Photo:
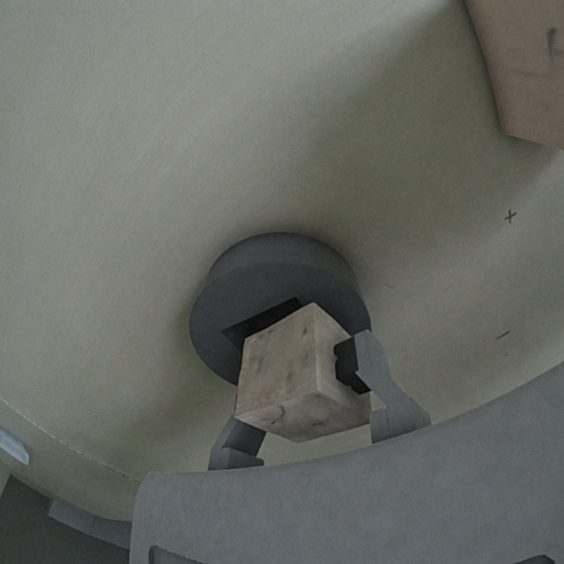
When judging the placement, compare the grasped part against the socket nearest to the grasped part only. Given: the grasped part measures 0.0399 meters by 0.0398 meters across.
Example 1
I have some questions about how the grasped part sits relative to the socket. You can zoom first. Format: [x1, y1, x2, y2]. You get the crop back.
[170, 230, 460, 520]
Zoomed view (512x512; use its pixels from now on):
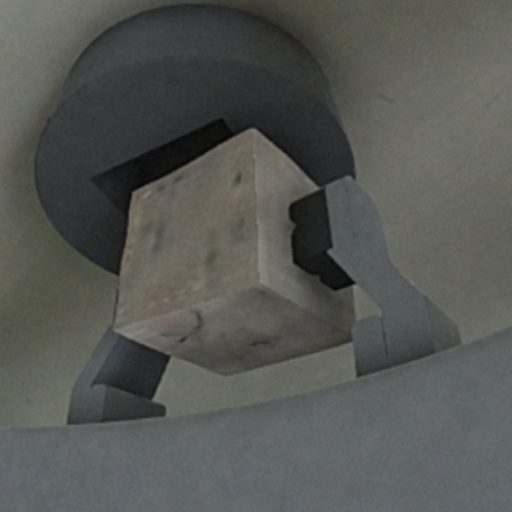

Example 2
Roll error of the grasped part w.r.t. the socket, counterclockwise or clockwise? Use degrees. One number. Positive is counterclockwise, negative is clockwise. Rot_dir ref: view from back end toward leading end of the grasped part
10

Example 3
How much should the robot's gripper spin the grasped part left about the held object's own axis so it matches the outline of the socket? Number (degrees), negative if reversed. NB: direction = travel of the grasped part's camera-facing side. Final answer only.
-10

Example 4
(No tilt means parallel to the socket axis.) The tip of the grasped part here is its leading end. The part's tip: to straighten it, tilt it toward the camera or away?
Away, by 8°.

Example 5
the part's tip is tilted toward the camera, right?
yes

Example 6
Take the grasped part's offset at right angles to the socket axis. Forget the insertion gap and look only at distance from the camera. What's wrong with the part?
Too close to the camera.
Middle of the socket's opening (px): [193, 200]
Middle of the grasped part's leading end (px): [238, 199]
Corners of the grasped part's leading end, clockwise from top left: [132, 191], [253, 124], [340, 204], [226, 253]
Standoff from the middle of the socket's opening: 8 mm
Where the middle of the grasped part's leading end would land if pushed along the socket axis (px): [237, 178]
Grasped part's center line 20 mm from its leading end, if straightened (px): [240, 257]
